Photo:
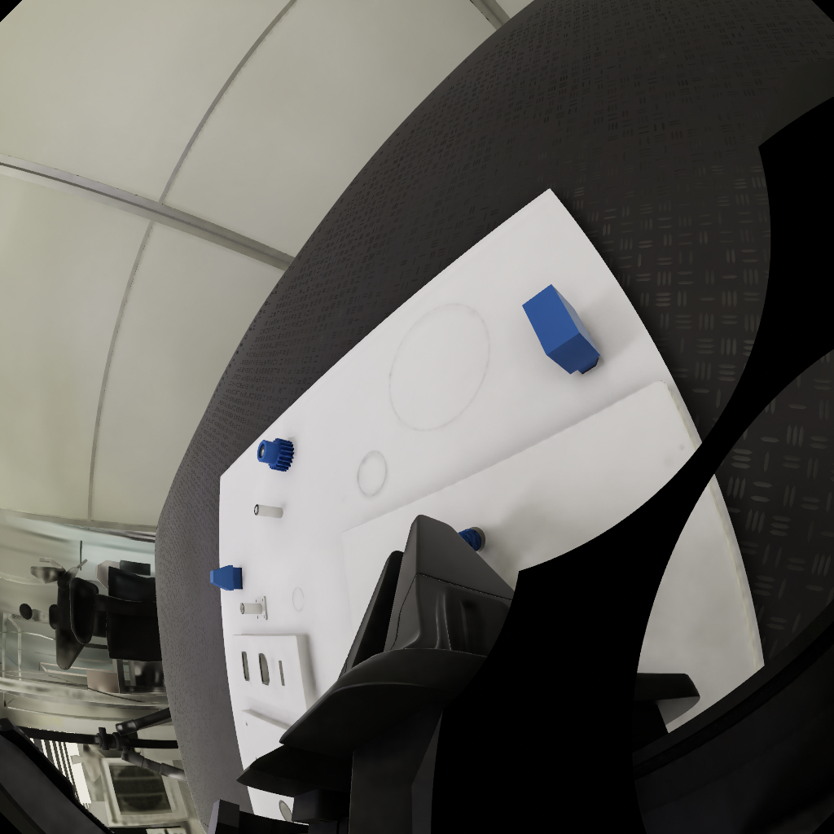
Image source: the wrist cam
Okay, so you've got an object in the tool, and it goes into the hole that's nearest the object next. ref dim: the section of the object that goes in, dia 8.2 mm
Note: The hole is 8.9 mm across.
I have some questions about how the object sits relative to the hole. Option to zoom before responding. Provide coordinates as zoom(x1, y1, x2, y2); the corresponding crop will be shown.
zoom(410, 510, 510, 610)
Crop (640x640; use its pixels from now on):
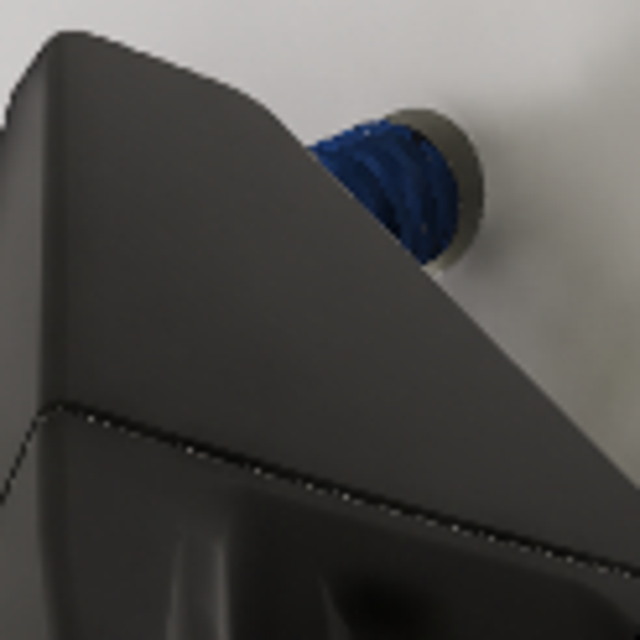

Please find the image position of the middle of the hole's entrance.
[411, 194]

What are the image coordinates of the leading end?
[391, 194]

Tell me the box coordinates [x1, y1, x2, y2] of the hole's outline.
[343, 109, 481, 279]

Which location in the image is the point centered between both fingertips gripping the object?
[68, 213]

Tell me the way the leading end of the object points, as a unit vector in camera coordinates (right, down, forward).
[0.60, 0.02, 0.80]

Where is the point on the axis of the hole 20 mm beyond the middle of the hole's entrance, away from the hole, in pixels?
[153, 190]

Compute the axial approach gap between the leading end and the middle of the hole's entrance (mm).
1.7 mm

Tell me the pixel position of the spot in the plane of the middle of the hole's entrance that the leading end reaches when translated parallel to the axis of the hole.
[410, 195]

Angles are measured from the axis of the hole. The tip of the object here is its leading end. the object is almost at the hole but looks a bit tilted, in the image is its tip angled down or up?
its tip is angled up.

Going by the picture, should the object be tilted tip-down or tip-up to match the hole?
tip-down

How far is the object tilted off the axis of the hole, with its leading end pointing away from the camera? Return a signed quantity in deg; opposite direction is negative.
7

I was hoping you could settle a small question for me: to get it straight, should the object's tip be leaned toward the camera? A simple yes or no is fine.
Yes
